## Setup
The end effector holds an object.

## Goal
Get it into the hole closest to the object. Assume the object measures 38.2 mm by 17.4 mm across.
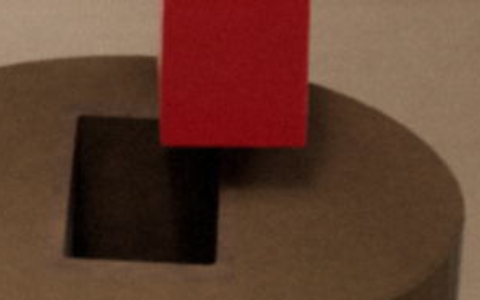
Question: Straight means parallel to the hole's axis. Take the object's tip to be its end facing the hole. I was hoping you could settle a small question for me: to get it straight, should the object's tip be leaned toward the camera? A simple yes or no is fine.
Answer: No

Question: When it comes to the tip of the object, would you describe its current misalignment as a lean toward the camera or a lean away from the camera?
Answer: Toward

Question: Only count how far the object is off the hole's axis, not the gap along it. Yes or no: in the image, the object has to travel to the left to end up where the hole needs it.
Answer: Yes

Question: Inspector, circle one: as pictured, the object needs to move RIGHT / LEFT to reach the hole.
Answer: Left

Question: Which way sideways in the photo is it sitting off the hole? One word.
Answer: right

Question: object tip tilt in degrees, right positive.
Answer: 2

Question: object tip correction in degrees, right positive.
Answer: -2

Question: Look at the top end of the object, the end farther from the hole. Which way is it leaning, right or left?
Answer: Left

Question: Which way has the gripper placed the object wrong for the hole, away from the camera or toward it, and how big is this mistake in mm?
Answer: Away from the camera, 17.3 mm.
